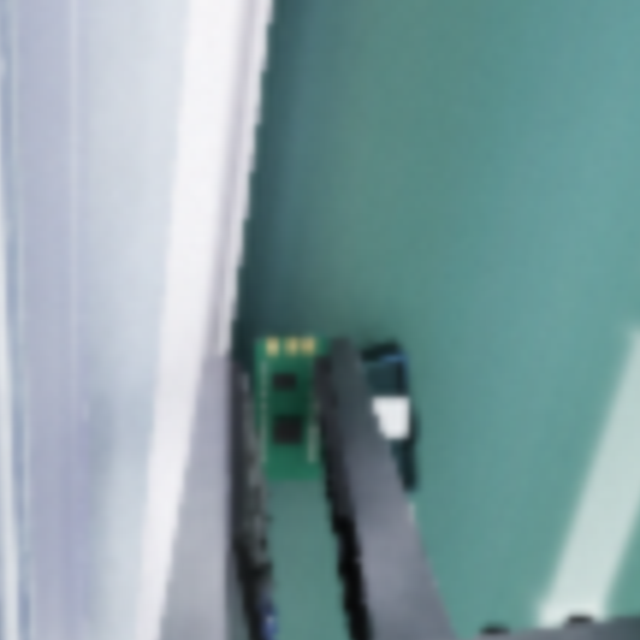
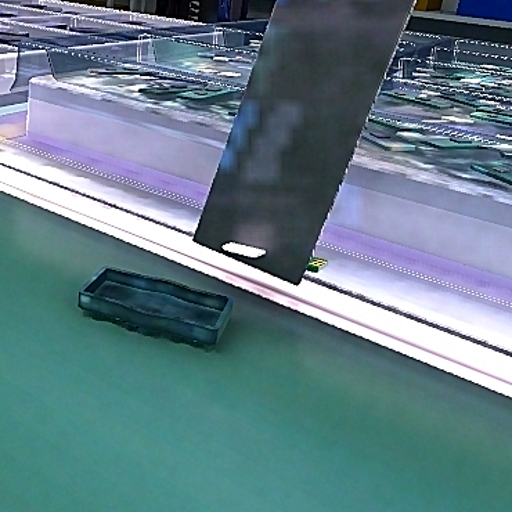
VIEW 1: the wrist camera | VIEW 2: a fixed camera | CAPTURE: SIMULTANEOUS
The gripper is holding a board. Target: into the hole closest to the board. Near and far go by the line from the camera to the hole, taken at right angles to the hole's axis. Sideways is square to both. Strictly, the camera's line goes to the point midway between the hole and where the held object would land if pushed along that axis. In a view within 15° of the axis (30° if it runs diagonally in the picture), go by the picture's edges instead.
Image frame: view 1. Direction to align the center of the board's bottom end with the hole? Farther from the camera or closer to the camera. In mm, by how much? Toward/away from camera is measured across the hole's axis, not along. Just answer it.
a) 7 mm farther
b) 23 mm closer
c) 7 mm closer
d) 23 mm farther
d

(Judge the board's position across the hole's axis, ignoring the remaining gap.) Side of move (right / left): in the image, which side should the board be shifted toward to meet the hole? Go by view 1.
Right

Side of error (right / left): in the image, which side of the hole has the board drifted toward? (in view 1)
Left

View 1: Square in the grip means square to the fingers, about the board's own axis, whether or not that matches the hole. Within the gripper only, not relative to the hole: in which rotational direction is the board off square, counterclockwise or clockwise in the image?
Clockwise
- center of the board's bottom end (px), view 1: (289,408)
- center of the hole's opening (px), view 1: (373,437)
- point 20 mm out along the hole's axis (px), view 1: (417,514)
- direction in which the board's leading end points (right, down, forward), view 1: [-0.05, -0.58, 0.81]
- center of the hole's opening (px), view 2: (156,295)
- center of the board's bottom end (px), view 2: (262,253)
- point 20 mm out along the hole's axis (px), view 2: (164,215)
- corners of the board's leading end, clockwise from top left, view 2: (198,240), (215,235), (327,265), (316,273)
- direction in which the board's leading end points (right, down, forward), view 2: [-0.17, 0.98, 0.14]
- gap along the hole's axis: 9 mm
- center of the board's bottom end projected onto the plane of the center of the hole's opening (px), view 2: (256,287)
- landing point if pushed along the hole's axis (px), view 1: (272,374)
